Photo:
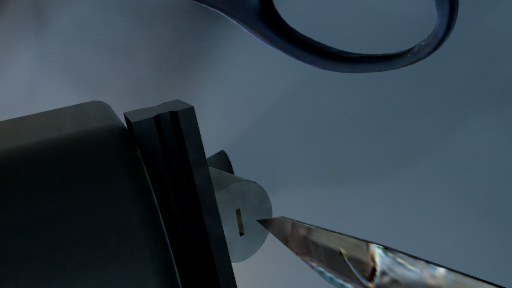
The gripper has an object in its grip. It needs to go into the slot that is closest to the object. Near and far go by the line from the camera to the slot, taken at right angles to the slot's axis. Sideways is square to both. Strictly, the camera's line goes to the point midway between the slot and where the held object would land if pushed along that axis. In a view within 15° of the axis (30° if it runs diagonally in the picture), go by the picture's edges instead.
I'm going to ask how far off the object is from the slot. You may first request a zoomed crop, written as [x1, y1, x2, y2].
[220, 168, 340, 288]
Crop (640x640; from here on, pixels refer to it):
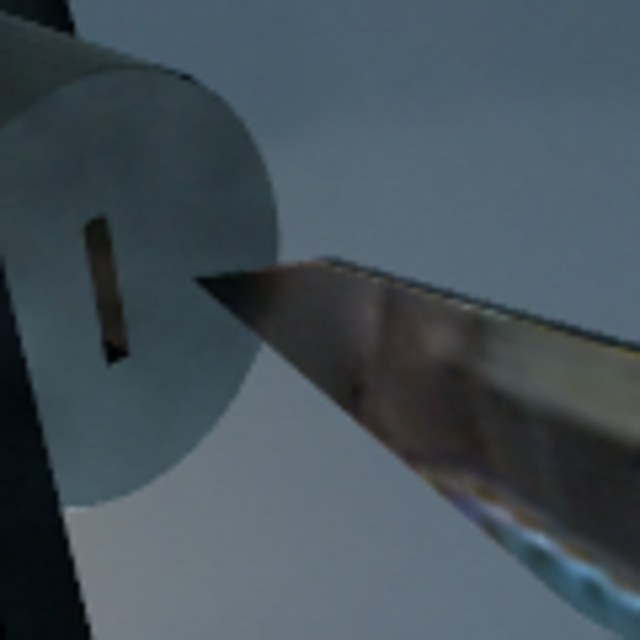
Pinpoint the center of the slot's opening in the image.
(106, 290)
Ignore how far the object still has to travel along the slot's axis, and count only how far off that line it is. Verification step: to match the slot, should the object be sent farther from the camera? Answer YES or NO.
NO
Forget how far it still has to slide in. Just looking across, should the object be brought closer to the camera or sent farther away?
closer
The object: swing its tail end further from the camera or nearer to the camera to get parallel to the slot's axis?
further
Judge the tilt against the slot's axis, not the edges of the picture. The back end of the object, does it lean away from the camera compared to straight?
No
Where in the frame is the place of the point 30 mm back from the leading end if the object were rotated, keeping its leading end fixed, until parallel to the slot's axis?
(496, 399)
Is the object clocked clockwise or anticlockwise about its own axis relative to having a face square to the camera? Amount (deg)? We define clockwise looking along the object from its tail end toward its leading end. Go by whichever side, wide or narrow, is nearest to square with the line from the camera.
anticlockwise, 26°
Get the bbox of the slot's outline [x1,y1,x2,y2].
[82, 213, 130, 367]
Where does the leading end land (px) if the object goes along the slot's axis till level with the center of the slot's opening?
(157, 258)
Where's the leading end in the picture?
(199, 275)
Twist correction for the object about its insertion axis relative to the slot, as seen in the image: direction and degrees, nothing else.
counterclockwise 14°
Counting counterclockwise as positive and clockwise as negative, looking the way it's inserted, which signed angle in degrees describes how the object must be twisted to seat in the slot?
14°
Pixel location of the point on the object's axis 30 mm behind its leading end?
(441, 378)
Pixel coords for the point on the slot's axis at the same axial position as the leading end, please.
(147, 308)
